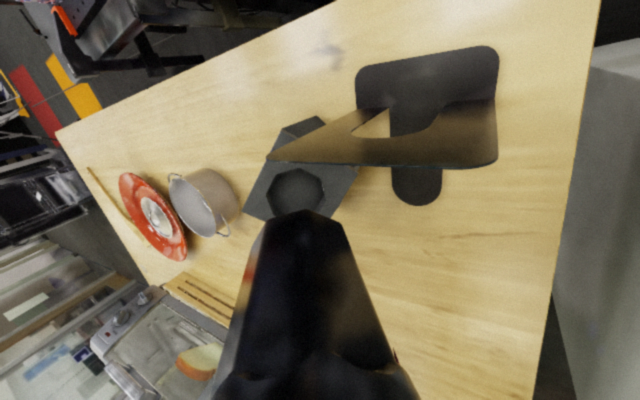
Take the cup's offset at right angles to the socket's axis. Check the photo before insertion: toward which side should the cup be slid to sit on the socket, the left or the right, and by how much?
The left, 1.5 mm

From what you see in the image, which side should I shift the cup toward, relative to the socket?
The left

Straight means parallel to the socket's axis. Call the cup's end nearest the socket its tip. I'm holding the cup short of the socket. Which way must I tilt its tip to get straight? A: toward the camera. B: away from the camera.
B

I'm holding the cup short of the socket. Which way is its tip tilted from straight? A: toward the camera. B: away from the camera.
A

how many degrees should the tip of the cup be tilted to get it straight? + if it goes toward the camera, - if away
-11°

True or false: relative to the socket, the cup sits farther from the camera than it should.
False
